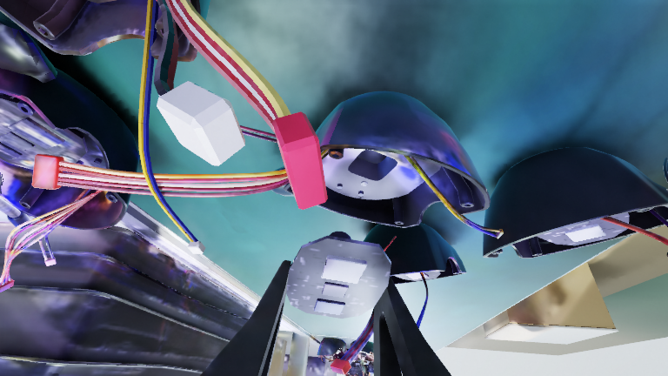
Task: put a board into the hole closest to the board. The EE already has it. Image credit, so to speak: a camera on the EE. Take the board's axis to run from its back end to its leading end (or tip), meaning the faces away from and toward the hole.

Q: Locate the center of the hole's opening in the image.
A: [372, 166]
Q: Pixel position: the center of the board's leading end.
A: [339, 237]
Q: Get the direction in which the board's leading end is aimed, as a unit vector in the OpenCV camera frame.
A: [0.07, -0.69, 0.72]
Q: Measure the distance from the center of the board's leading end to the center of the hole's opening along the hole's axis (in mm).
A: 36.0 mm
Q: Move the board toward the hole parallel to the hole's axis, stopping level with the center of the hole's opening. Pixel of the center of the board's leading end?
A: [344, 178]
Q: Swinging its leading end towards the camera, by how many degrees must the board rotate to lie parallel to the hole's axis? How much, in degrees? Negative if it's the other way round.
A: 12.0
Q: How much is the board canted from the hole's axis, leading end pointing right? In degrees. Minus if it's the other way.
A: -1.1
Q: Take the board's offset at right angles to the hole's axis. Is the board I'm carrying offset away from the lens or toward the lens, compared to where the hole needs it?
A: It's offset away from the lens.
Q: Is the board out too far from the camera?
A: Yes
